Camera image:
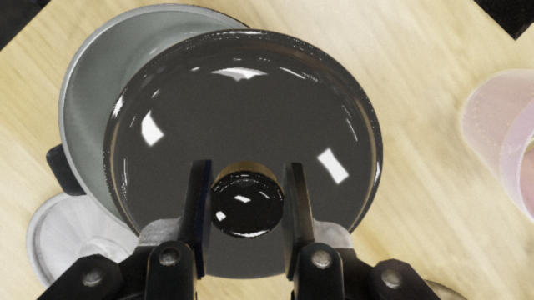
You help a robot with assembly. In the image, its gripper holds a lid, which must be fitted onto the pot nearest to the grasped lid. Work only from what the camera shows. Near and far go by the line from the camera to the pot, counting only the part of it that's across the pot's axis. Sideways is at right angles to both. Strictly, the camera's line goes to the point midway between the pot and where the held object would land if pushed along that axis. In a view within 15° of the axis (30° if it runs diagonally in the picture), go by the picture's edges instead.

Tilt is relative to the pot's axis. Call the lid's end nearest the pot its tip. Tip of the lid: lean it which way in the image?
Right

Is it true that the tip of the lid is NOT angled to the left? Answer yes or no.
no

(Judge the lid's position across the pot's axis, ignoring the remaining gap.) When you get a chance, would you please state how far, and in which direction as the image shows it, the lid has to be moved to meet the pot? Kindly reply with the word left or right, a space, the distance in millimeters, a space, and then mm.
left 32.6 mm
